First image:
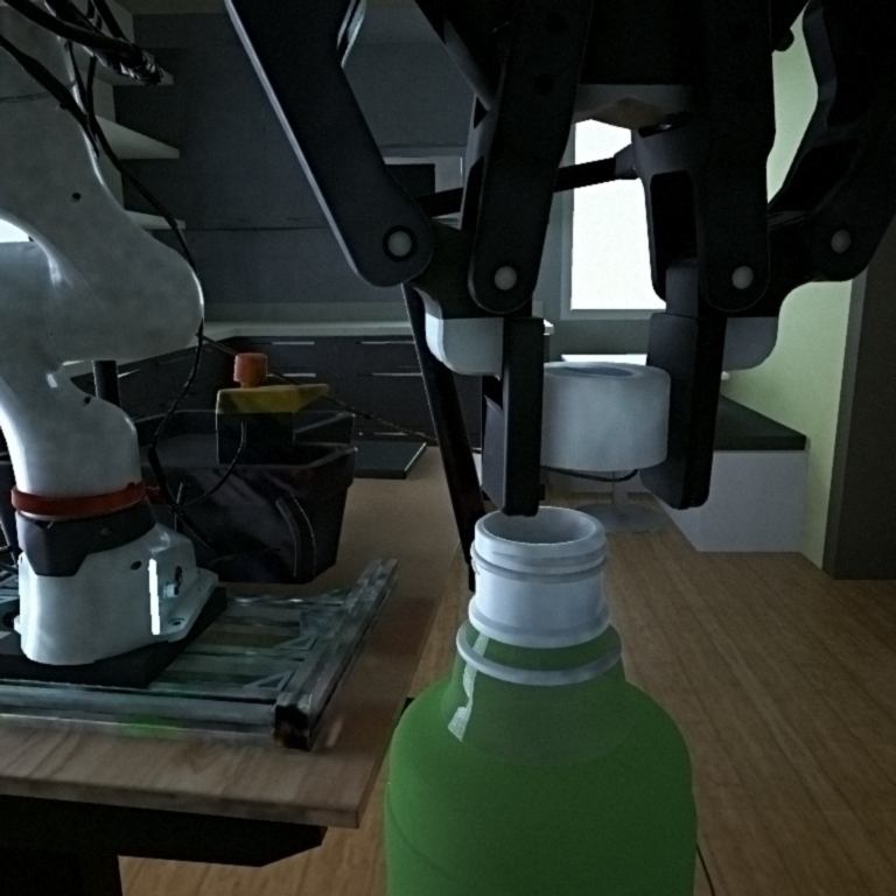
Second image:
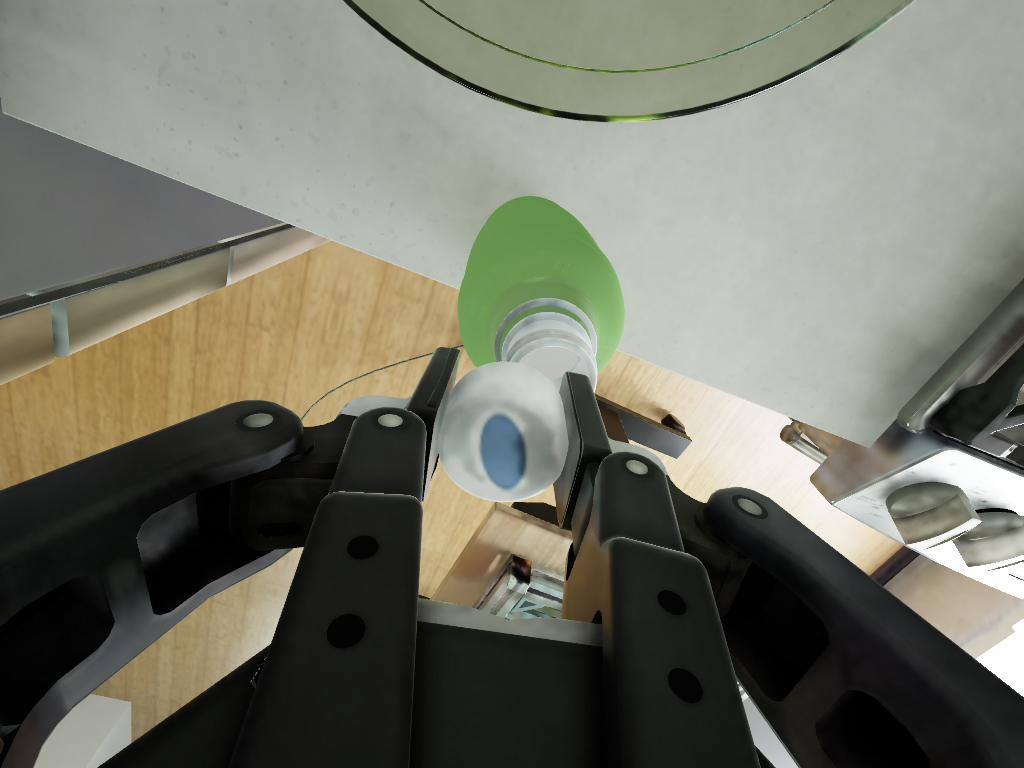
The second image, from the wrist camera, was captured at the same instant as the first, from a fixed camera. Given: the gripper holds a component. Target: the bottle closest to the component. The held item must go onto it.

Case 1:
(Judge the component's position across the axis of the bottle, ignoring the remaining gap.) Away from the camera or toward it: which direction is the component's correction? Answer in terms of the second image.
Toward the camera.
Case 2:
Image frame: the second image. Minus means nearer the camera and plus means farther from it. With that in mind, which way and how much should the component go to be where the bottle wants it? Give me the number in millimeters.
-1.7 mm
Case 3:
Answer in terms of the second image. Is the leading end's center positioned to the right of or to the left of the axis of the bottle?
left
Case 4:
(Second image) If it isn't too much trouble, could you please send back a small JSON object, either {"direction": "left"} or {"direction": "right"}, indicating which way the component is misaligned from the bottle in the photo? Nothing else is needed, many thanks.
{"direction": "left"}
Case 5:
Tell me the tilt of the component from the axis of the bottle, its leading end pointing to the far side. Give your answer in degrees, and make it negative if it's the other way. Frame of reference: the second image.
1
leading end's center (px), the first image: (590, 452)
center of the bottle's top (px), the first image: (539, 523)
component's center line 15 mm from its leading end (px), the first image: (593, 379)
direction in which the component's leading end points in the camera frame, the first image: [0.00, 0.97, 0.23]
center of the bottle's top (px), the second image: (551, 383)
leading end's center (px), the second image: (505, 414)
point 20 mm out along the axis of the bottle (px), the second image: (556, 421)
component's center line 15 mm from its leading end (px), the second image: (503, 448)
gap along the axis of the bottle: 13.2 mm
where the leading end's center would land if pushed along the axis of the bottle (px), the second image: (506, 390)
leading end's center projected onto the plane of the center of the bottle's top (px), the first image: (588, 513)
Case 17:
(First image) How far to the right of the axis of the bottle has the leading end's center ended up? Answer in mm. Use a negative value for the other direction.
9.9
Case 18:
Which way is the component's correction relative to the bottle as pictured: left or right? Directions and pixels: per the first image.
Left
